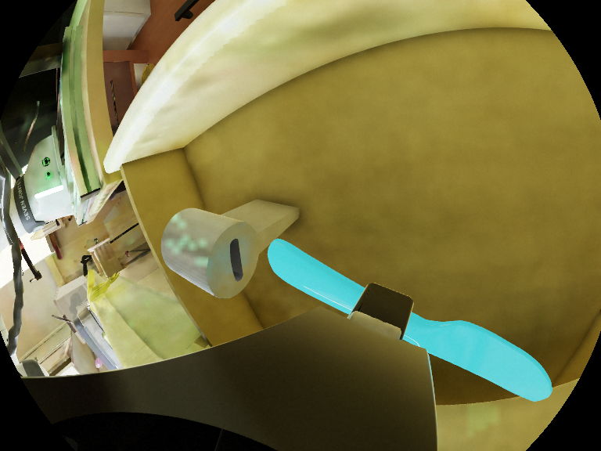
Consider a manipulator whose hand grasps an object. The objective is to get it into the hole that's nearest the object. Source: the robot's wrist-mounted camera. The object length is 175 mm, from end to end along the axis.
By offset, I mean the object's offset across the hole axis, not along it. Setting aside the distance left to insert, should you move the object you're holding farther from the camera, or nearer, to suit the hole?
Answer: Nearer
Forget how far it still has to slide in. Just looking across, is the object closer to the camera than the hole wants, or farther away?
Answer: farther away
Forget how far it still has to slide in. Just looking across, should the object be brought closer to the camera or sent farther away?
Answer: closer
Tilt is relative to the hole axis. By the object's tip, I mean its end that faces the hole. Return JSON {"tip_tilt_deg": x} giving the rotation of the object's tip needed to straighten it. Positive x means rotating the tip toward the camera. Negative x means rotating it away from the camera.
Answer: {"tip_tilt_deg": 11.9}
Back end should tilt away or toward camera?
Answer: away
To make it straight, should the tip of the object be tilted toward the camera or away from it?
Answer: The tip should be tilted 11.9° toward the camera.
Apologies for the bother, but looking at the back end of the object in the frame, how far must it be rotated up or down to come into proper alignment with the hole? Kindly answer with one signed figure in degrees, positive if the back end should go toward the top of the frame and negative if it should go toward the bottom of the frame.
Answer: +10.8°
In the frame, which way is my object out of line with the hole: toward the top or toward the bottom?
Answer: top
